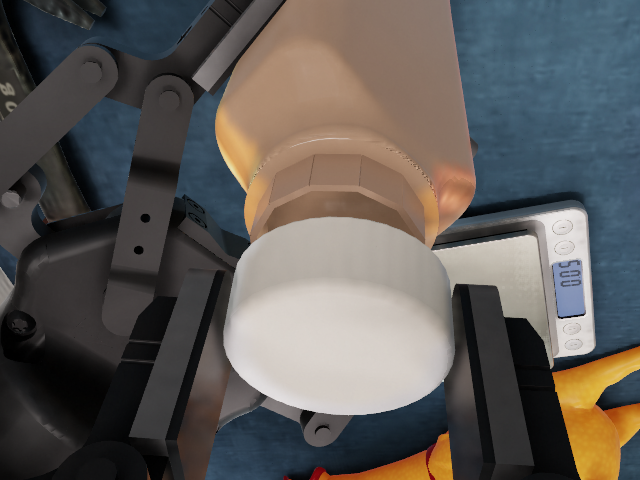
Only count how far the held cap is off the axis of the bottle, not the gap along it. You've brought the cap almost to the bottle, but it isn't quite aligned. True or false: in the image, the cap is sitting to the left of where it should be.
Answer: False

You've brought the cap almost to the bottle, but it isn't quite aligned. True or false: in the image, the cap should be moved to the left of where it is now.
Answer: True

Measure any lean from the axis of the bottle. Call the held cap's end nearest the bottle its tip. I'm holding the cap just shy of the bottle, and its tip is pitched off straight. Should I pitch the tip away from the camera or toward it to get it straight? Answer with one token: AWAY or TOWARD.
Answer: AWAY

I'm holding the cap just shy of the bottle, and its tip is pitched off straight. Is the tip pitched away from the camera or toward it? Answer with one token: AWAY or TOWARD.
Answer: TOWARD
